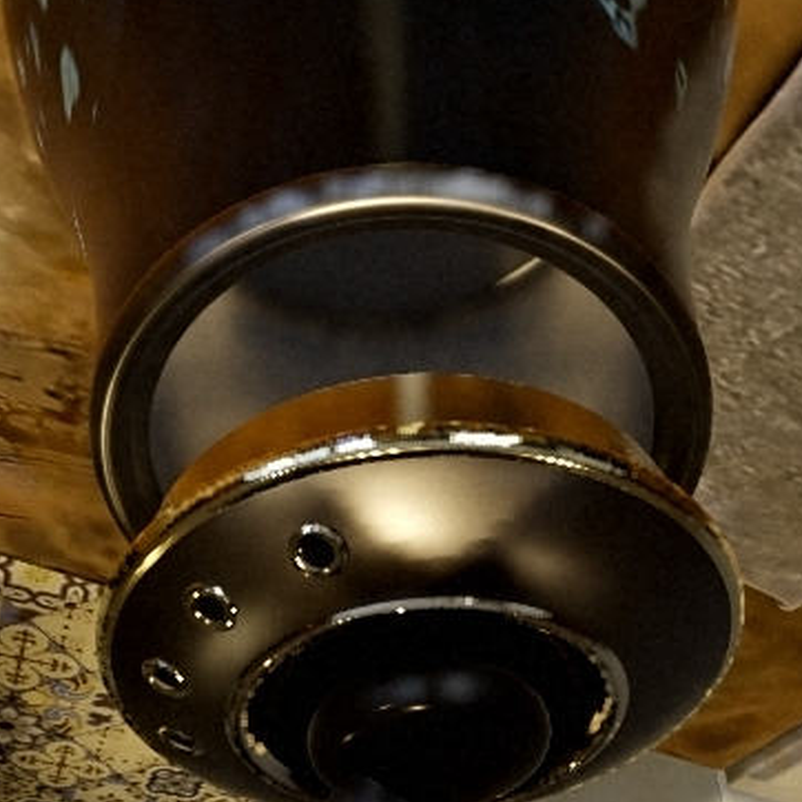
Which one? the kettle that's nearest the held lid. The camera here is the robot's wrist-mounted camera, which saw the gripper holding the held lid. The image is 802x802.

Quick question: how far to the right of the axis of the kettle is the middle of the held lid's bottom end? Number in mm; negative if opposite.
0

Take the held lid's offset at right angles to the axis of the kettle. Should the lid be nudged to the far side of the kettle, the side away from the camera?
Yes

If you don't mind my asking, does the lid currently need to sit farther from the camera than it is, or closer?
farther
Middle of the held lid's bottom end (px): x=416, y=587
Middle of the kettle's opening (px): x=406, y=490
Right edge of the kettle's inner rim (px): x=685, y=470
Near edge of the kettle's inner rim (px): x=386, y=216
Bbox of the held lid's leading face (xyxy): [147, 369, 679, 724]
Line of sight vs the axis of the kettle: 44°
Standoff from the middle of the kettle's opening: 23 mm
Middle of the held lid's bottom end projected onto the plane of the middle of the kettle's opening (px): x=407, y=464
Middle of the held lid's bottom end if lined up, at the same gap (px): x=414, y=612
